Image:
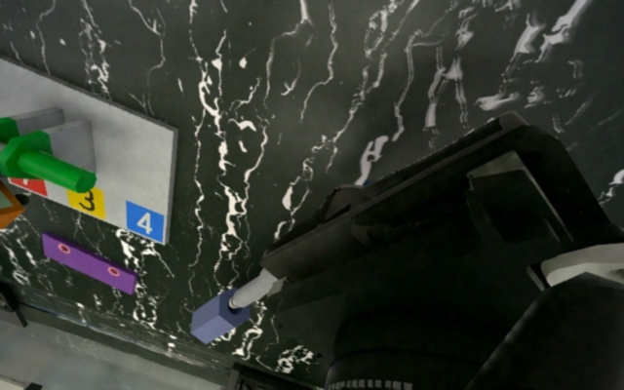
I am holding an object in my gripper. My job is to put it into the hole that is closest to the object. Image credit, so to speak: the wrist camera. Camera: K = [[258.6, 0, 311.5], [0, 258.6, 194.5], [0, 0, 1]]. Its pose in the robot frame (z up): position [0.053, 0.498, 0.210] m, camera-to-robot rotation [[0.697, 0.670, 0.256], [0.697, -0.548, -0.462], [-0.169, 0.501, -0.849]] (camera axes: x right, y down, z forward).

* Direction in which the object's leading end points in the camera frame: [-0.69, 0.54, 0.48]
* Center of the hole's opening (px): (235, 306)
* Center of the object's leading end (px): (232, 303)
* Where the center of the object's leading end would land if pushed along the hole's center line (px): (222, 310)
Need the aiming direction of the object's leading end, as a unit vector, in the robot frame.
[0.01, -1.00, -0.02]
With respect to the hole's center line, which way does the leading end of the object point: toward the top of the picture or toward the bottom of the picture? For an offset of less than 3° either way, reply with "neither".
neither
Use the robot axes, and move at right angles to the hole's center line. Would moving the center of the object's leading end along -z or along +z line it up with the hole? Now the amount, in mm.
10.9 mm -z
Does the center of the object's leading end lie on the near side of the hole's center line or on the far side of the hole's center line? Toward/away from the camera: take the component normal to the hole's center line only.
Near side
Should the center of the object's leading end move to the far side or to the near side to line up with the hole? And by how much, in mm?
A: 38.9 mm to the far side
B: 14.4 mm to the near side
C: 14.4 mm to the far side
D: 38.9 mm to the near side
C
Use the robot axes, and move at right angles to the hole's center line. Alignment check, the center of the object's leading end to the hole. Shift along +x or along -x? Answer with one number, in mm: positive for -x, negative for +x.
-9.9
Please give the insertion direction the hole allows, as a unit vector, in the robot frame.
[0.00, -1.00, 0.00]
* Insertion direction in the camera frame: [-0.70, 0.55, 0.46]
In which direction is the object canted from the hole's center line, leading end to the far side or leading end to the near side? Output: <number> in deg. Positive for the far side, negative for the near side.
1
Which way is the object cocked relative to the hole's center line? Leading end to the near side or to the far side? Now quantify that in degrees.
1° to the far side
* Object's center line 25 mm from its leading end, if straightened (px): (248, 293)
